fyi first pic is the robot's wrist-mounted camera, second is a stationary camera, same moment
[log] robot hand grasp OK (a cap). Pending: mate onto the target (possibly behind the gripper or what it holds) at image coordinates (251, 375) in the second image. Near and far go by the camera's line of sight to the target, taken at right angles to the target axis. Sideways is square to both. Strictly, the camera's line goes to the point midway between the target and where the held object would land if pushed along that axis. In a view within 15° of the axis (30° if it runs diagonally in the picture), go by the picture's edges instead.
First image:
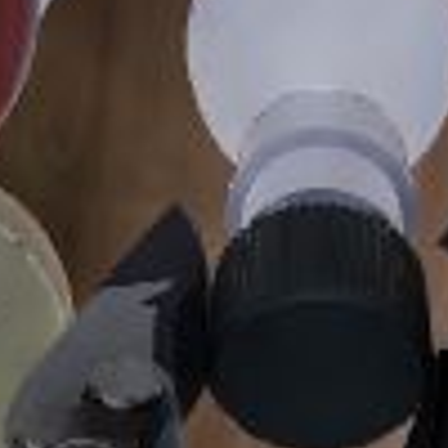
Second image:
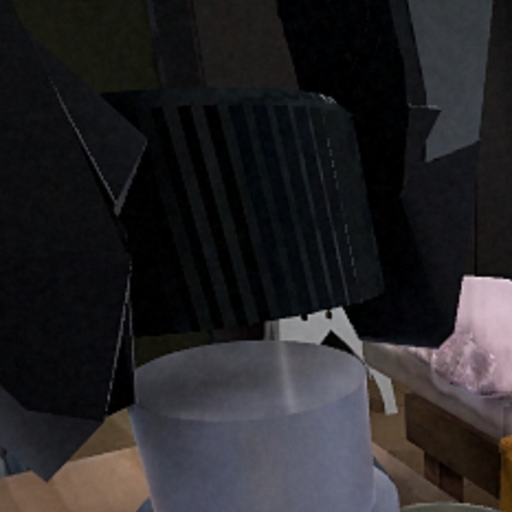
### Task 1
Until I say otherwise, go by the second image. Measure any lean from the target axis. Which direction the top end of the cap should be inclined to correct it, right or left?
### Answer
It should be inclined to the right.
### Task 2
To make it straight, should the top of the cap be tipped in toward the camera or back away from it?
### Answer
It should be tipped 10 degrees in toward the camera.
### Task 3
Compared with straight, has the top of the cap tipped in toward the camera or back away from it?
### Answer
It has tipped 10 degrees back away from the camera.
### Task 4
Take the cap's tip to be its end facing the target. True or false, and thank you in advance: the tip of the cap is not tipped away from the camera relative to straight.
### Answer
True
